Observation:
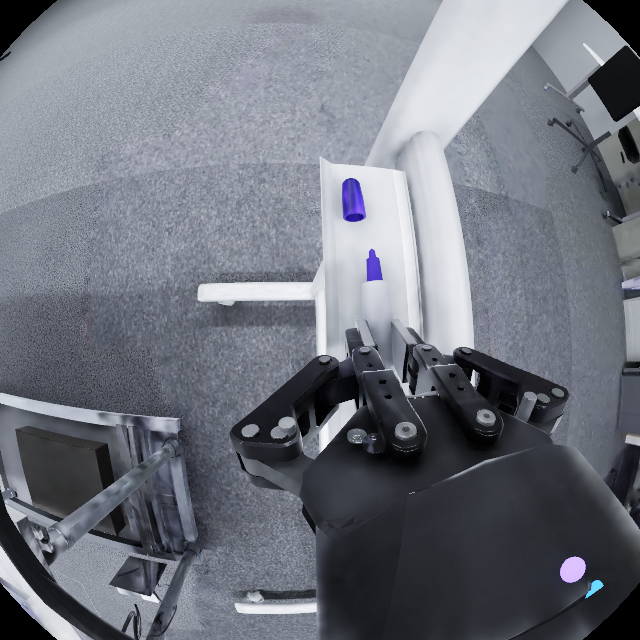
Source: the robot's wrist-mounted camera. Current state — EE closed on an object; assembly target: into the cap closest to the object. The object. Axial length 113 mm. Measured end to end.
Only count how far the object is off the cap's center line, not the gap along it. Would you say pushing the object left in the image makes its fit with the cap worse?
No
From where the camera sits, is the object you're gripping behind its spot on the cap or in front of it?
In front
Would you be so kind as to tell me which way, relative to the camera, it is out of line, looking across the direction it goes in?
Toward the camera
